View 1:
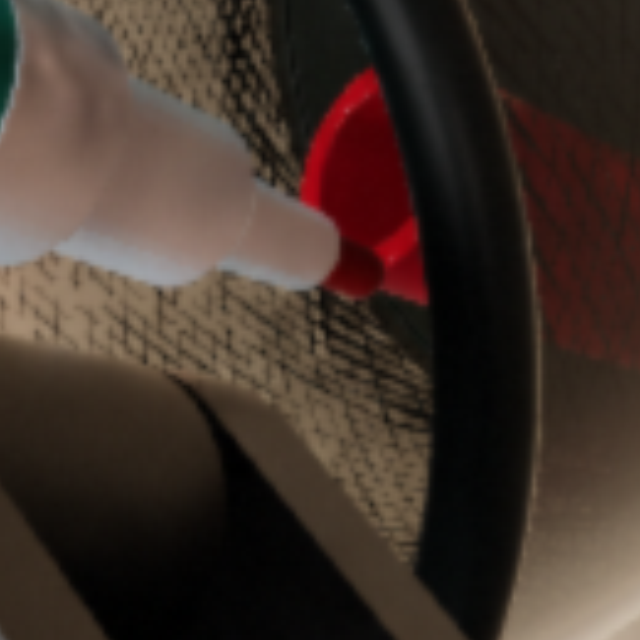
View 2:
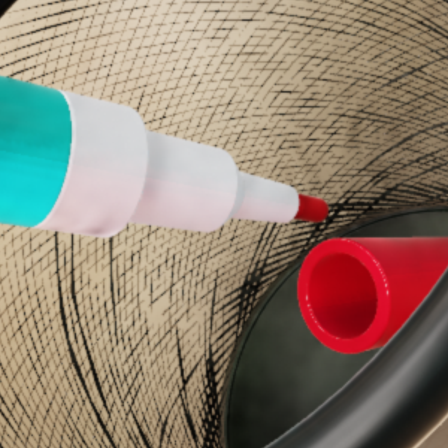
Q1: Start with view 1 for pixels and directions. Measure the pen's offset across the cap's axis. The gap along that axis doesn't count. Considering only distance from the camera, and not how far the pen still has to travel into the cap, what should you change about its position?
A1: Move it farther from the camera
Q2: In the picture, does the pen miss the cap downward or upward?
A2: It misses downward in the picture.
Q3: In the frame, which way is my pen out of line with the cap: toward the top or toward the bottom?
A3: bottom
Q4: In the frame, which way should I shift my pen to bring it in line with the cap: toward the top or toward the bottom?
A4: top
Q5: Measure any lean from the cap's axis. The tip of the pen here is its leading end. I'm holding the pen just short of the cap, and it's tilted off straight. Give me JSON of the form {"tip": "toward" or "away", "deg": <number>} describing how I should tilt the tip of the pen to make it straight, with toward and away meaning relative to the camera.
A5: {"tip": "toward", "deg": 11}
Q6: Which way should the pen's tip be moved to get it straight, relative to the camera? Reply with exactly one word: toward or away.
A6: toward
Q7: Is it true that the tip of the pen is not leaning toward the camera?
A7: Yes
